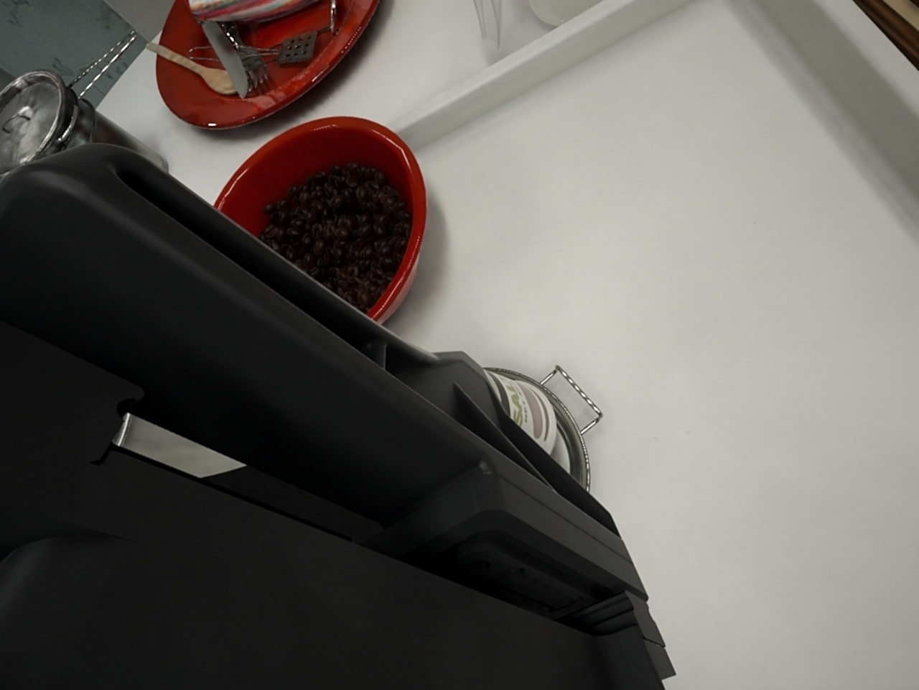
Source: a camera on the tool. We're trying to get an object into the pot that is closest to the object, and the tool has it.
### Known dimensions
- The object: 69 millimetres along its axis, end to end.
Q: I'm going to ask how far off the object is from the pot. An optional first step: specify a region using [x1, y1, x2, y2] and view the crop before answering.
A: [280, 120, 850, 690]
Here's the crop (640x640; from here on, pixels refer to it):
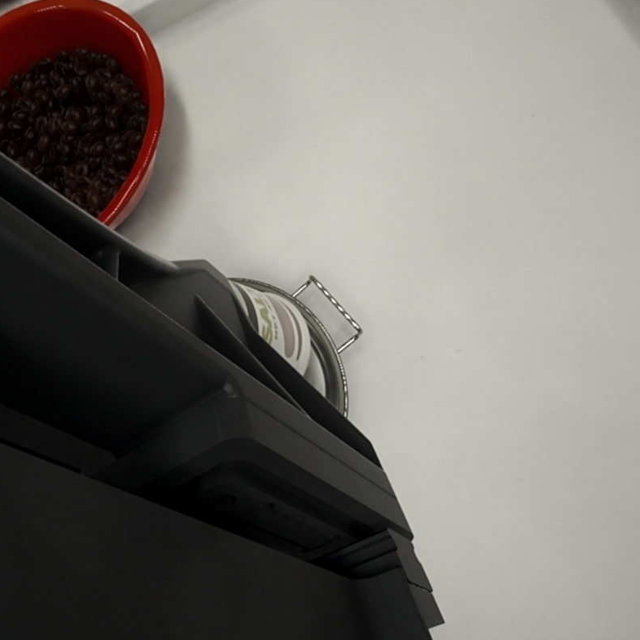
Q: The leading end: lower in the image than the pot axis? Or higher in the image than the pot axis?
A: Higher
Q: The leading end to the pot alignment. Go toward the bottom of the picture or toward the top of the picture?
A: Down
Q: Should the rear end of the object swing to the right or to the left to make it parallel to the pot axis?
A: Right
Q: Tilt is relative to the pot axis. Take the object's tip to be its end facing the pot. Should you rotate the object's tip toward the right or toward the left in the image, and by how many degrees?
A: Toward the left, 15°
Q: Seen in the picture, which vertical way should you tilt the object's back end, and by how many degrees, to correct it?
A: Down, 6°
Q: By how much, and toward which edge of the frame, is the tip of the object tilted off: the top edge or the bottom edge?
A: 6° toward the bottom edge
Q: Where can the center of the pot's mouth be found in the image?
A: (227, 390)
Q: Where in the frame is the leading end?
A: (258, 346)
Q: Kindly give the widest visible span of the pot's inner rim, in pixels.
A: 234
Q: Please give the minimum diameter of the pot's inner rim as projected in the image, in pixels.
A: 214
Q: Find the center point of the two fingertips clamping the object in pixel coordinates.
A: (167, 302)
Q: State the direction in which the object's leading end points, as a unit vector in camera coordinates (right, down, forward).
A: [0.55, 0.29, 0.79]
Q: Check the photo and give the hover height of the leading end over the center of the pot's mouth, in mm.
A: 7
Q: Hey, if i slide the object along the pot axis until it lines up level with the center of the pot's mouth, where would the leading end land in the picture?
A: (262, 347)
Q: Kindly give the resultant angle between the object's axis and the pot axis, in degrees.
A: 16
